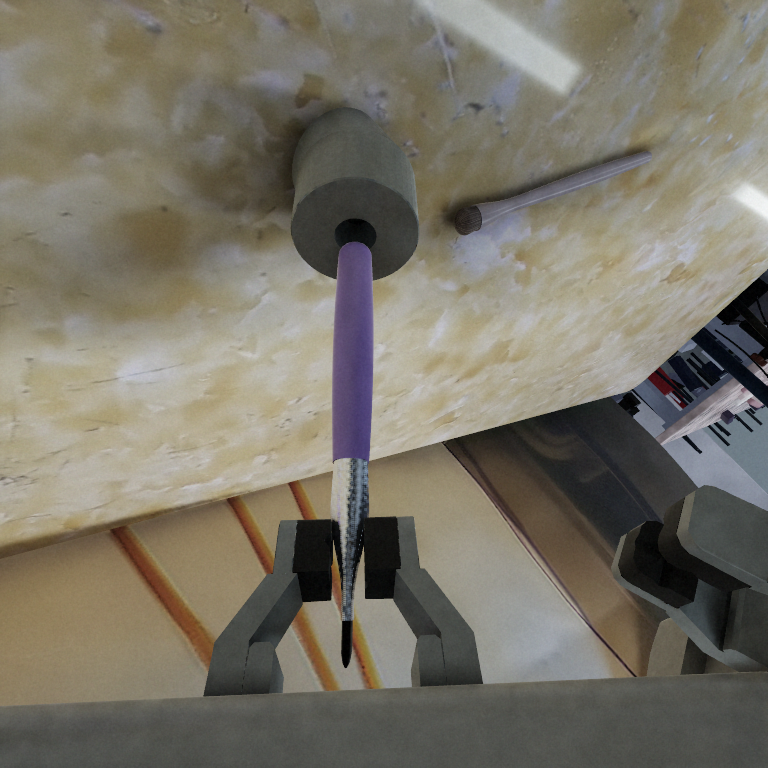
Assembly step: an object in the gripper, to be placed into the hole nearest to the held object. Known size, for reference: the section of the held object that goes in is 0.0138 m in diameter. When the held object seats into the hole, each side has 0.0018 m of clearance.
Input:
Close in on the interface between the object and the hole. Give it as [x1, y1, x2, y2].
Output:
[240, 180, 430, 370]
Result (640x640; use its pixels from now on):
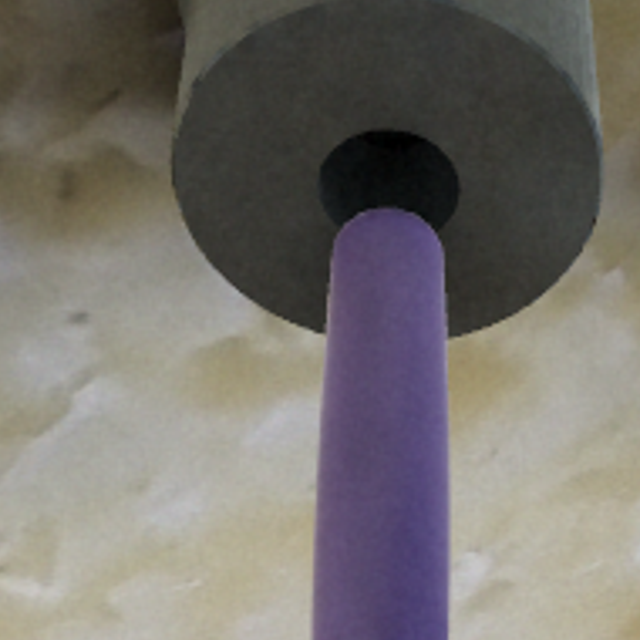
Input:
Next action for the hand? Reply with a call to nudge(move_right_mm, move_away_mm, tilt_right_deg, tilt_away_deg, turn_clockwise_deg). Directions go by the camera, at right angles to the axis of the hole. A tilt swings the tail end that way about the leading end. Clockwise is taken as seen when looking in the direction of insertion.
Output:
nudge(-0.1, 4.5, 0, -9, 0)
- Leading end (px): (388, 224)
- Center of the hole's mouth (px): (388, 189)
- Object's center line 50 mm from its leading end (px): (380, 604)
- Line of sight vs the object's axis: 49°
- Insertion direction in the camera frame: [-0.02, -0.83, 0.56]
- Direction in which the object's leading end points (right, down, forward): [-0.01, -0.91, 0.42]
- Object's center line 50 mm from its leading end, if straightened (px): (379, 562)
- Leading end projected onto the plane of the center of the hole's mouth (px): (390, 159)
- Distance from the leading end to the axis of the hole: 5 mm
